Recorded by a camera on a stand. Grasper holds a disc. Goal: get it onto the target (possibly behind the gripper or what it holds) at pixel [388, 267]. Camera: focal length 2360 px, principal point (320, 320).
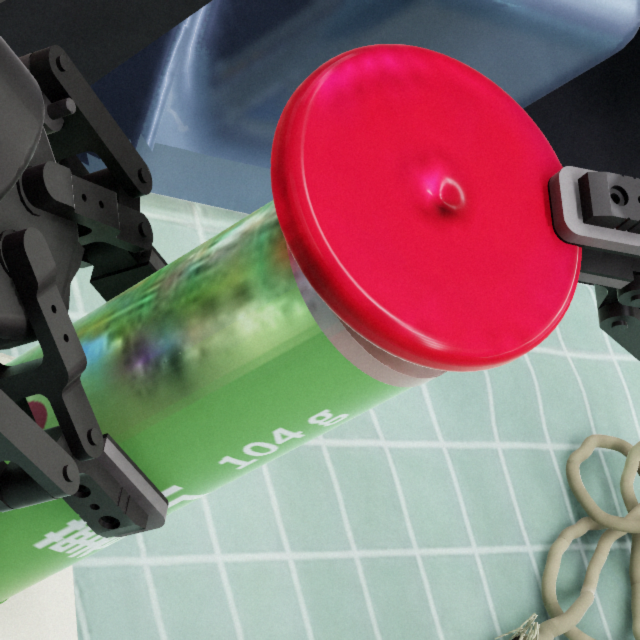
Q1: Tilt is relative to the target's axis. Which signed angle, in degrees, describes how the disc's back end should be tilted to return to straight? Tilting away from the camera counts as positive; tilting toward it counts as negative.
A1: +15°
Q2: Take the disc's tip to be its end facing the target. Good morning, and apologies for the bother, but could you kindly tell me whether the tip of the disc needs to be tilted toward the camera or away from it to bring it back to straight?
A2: Toward
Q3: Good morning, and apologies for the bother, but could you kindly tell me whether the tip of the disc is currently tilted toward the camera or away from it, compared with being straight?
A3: Away
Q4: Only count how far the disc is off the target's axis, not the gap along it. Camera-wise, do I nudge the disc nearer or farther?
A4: nearer
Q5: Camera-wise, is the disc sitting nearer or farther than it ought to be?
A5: farther
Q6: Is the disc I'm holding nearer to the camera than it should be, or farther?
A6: It's farther than it should be.
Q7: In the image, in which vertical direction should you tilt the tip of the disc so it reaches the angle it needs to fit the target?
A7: Up
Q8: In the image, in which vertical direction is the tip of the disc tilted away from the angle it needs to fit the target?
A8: Down
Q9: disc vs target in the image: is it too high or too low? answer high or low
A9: high
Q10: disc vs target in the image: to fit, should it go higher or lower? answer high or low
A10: low
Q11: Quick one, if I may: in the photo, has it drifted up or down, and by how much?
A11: Up, 9 mm
